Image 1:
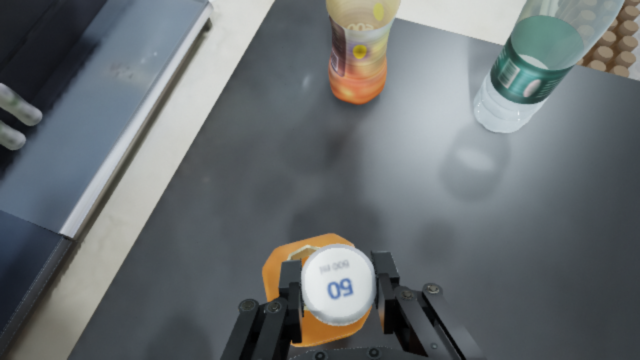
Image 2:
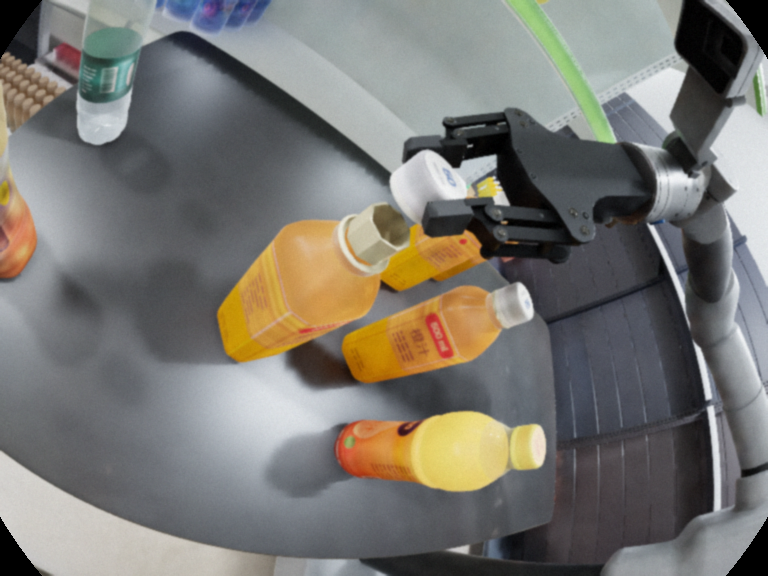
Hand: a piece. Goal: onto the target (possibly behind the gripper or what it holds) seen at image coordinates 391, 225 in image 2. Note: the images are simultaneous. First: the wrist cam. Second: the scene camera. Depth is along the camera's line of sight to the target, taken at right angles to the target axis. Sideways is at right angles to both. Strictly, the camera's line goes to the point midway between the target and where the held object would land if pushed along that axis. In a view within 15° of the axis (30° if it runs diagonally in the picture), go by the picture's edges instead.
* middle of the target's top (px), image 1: (309, 271)
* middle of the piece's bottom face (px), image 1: (338, 288)
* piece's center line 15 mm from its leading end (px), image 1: (338, 283)
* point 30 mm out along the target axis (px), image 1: (304, 259)
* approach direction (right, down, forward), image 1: [0.04, 0.39, 0.92]
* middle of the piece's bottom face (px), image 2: (414, 198)
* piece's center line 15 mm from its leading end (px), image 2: (436, 182)
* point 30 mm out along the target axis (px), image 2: (440, 192)
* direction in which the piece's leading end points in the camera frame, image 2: [-0.66, 0.35, 0.67]
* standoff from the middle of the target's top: 9 mm
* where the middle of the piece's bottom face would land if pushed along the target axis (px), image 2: (400, 207)
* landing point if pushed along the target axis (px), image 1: (338, 290)

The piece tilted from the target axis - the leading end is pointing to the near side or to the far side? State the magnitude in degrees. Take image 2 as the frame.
0°

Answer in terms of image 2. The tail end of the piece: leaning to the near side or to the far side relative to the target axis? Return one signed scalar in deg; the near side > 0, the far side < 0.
0

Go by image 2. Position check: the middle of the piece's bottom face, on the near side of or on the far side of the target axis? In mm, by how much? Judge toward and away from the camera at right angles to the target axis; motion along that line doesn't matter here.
far side, 16 mm

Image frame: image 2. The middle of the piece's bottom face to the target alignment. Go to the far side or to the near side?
near side

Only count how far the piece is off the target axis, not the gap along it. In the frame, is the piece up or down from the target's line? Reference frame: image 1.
It's down from the line in the frame.
